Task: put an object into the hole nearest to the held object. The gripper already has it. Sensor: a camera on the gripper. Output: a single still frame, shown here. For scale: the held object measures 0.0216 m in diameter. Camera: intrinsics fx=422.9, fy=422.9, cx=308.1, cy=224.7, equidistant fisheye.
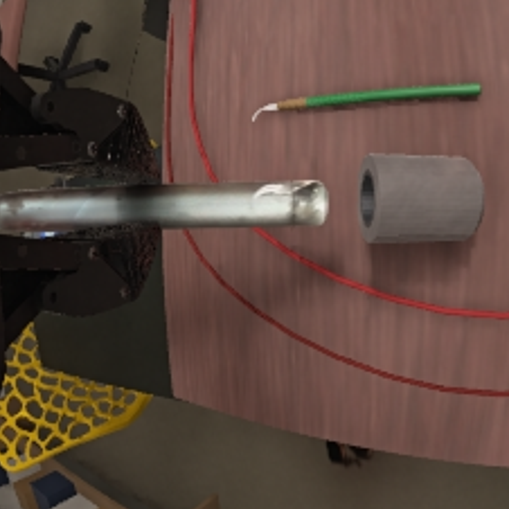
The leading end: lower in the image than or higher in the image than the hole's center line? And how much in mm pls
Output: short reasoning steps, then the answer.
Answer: Leading end at [325, 203], hole at [367, 198]
Gap along the axis ≈ 18.1 mm
Pushed straight in, it lands at [361, 203]
Its miss has a component of 4.4 px down in the image
Scale that way ≈ 2.09 px/mm
Offset = 4.4 / 2.09 = 2.1 mm
=> Lower, 2.1 mm

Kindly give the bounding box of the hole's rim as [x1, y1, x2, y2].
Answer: [361, 174, 374, 223]

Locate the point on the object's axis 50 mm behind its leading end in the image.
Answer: [221, 205]

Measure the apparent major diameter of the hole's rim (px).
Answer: 49 px

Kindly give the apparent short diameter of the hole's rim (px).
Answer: 13 px

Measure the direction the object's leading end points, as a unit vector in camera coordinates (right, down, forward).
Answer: [0.99, -0.02, 0.14]

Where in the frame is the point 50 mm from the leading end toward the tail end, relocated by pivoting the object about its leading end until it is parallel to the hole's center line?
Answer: [221, 204]

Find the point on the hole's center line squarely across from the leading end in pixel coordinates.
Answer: [329, 198]
